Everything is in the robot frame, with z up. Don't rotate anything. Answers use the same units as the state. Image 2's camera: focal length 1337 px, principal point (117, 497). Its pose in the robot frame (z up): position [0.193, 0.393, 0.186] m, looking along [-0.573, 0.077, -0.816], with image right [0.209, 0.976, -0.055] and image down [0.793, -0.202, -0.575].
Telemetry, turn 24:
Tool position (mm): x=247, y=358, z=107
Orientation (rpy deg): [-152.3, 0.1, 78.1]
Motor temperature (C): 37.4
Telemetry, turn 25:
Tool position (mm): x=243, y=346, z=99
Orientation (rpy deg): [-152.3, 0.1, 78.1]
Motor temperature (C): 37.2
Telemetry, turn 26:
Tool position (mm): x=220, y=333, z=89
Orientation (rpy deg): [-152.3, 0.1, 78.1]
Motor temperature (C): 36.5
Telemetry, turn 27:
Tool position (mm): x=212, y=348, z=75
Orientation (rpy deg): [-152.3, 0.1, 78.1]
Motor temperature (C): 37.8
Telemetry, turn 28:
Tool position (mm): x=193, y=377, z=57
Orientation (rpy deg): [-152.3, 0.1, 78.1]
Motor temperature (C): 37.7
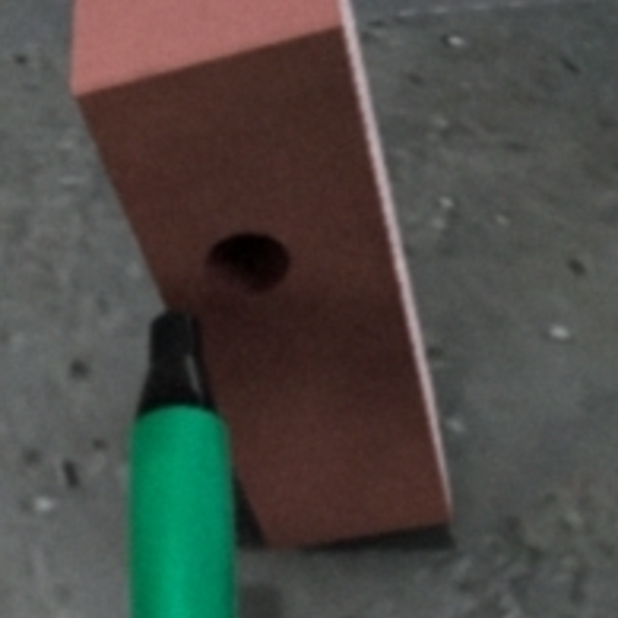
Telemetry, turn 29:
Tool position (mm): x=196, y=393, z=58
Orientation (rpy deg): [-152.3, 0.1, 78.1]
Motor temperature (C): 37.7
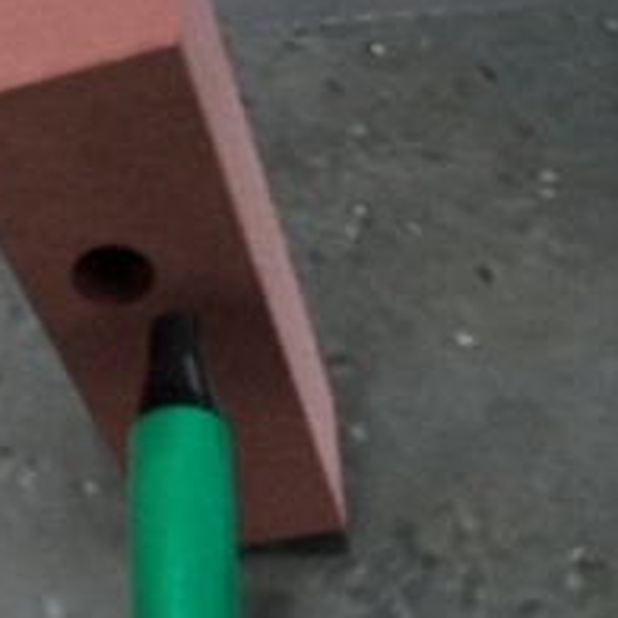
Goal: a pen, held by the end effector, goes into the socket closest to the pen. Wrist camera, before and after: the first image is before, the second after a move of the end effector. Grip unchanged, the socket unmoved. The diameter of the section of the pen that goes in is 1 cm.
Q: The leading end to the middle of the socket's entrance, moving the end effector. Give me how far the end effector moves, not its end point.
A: x=-7, y=-6, z=3
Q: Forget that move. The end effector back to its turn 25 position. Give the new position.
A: x=243, y=346, z=99
